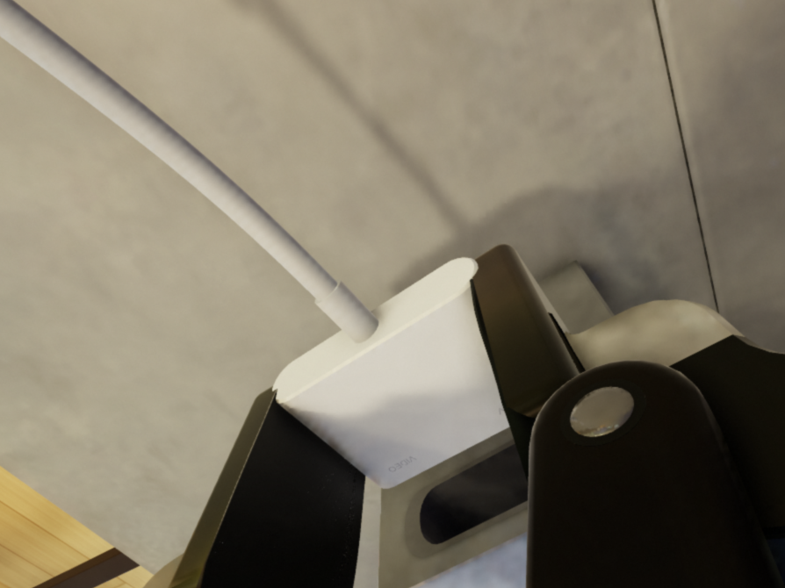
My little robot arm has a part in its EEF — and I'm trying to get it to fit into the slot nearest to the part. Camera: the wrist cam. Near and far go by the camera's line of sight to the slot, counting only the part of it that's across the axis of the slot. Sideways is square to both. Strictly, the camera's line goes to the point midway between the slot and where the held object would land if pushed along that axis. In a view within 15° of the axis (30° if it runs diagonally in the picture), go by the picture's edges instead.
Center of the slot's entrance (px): (506, 477)
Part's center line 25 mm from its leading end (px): (374, 343)
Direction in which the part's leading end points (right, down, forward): [0.56, 0.63, 0.53]
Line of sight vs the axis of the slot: 45 deg
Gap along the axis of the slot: 17.5 mm
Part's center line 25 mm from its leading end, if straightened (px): (371, 337)
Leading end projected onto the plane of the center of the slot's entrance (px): (516, 485)
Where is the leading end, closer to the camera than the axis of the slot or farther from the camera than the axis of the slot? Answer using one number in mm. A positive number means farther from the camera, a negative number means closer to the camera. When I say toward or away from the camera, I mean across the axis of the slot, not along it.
-3.1
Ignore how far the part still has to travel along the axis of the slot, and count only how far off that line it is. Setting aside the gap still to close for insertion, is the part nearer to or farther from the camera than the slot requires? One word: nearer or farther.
nearer
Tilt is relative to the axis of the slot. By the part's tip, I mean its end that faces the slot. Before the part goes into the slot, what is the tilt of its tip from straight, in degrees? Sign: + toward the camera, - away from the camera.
-5°
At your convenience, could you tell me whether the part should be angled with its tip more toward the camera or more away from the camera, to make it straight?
Toward
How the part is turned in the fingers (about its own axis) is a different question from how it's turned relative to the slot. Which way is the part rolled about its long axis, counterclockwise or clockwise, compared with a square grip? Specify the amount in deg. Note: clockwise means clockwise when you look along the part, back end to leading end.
1 deg clockwise
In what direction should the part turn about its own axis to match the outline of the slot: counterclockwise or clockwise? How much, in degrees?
0 deg
